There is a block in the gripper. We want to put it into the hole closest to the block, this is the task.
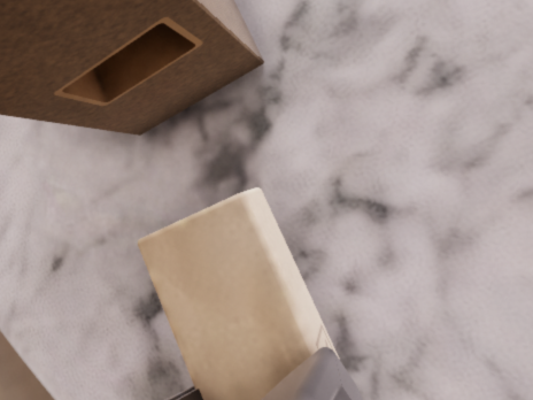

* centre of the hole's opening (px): [130, 67]
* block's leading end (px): [199, 212]
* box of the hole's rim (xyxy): [60, 21, 197, 103]
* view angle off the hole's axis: 63.7°
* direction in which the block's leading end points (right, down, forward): [-0.40, -0.90, 0.16]
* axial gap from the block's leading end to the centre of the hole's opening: 0.034 m
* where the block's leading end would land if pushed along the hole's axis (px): [140, 71]
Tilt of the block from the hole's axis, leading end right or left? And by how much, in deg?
left, 0.9°
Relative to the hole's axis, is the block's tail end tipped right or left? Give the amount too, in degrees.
right, 0.9°
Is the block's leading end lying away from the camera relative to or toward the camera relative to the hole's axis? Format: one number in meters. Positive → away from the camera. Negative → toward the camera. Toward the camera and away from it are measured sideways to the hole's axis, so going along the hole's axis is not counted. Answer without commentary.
0.003
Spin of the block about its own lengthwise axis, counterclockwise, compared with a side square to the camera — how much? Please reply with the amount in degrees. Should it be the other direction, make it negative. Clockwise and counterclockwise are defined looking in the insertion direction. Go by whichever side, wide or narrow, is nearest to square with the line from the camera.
23.3
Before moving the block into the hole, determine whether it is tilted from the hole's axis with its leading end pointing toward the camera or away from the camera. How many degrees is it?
toward, 2.9°
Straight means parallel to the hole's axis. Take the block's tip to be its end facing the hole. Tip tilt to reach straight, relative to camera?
2.9° away from the camera.
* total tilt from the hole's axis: 3.0°
